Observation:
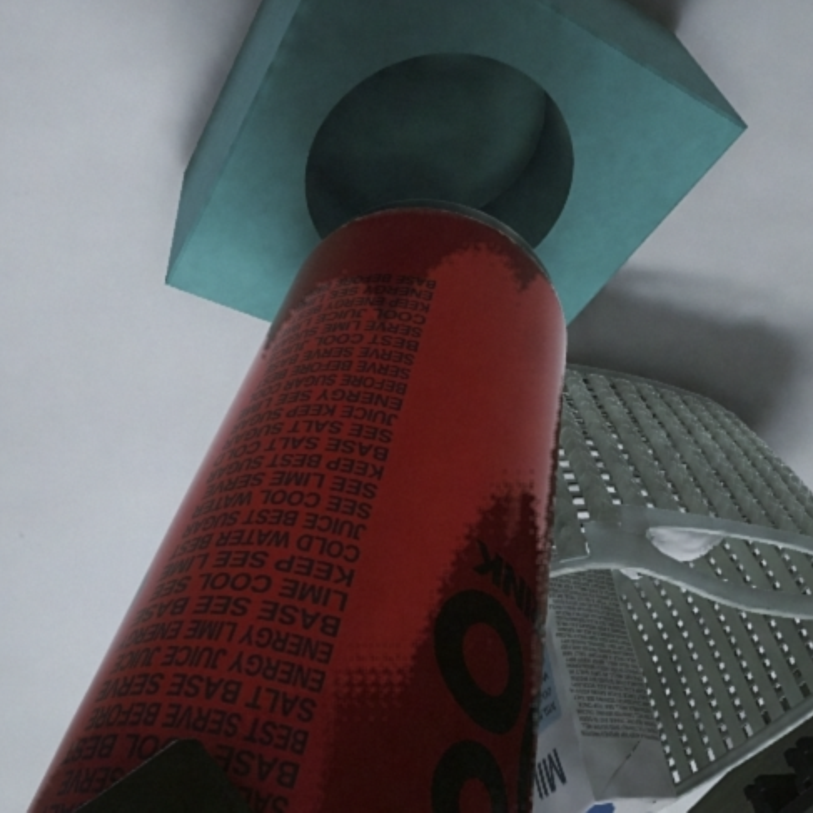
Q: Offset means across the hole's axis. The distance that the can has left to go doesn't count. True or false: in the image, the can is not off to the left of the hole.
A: False
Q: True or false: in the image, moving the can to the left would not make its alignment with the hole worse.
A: False
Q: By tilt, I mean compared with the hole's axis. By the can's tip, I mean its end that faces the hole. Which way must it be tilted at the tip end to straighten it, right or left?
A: left
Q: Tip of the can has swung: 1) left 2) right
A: 2
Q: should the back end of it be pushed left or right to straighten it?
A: right
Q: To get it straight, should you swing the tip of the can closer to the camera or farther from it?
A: closer
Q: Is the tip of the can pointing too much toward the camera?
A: No
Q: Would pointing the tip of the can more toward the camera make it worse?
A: No
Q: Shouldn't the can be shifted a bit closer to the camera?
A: Yes
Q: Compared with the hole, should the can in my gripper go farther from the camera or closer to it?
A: It should go closer to the camera.
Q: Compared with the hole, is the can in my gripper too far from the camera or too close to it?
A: It's too far from the camera.
